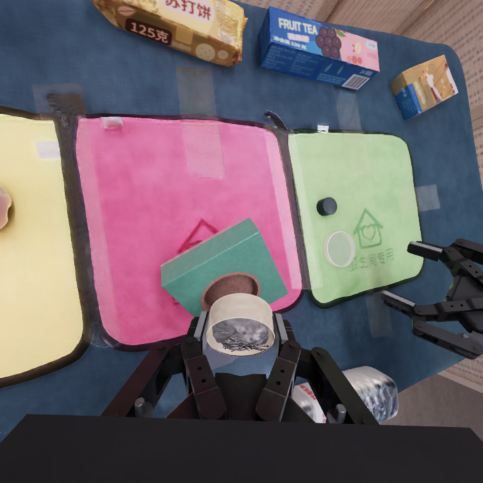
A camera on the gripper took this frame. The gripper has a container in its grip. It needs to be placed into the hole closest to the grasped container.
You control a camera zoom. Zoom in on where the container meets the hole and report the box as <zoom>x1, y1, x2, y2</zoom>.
<zoom>180, 230, 310, 360</zoom>
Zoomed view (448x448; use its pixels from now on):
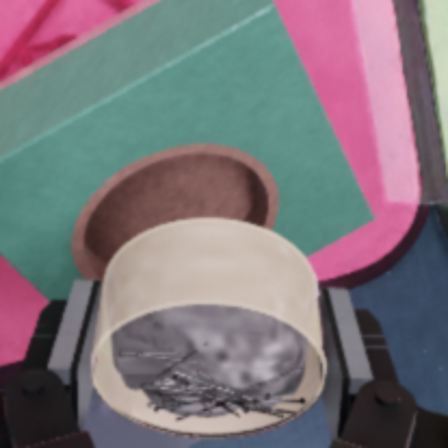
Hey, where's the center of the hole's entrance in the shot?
[179, 228]
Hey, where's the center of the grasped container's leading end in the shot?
[210, 291]
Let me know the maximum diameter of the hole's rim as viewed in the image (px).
193
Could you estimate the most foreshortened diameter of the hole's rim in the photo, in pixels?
130
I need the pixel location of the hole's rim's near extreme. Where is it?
[154, 162]
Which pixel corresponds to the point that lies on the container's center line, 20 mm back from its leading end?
[208, 358]
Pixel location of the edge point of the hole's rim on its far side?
[200, 284]
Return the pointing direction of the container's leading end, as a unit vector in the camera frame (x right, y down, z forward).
[0.02, -0.57, 0.82]
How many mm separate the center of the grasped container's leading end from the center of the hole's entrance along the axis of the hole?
34 mm
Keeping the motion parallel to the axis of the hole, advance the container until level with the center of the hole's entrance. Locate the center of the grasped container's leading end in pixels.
[177, 204]
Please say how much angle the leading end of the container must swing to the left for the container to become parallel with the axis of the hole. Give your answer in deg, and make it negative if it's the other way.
18
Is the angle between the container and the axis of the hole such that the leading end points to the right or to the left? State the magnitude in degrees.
18° right
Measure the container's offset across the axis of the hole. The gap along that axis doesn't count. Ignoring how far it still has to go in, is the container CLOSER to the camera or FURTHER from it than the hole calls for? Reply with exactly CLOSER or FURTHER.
CLOSER
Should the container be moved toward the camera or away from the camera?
away from the camera
